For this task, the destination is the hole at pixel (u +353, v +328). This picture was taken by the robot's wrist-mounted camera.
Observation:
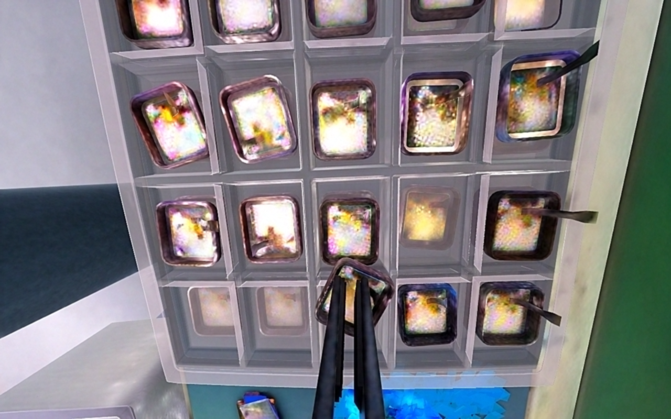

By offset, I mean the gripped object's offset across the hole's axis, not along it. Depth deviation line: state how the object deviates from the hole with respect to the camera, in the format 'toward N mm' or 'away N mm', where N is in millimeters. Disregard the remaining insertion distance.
toward 27.9 mm

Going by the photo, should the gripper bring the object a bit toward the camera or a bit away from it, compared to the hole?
A bit away from the camera, 27.9 mm.

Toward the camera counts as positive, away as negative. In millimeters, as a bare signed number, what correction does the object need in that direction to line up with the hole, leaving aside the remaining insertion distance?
-27.9

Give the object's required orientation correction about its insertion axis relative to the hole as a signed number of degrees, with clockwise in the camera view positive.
-26°

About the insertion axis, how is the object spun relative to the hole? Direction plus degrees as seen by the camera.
CW 26°

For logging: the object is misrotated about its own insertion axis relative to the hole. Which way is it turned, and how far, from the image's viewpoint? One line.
clockwise 26 degrees
